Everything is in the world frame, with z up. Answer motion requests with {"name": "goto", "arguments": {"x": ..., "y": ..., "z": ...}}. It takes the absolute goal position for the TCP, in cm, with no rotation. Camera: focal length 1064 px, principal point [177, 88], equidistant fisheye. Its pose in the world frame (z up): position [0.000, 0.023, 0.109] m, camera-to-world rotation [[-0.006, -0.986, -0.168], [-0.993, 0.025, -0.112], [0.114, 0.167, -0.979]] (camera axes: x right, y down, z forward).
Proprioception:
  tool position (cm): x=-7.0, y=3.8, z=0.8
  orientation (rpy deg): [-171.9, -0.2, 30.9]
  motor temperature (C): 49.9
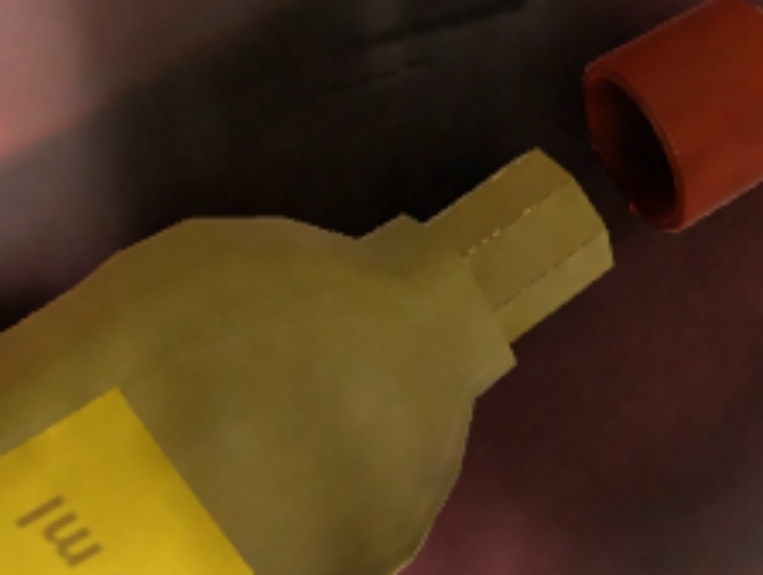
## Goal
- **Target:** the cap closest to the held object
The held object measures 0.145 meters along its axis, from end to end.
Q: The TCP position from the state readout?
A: x=-7.0, y=3.8, z=0.8

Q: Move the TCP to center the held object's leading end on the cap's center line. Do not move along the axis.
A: {"name": "goto", "arguments": {"x": -6.7, "y": 3.9, "z": 0.9}}
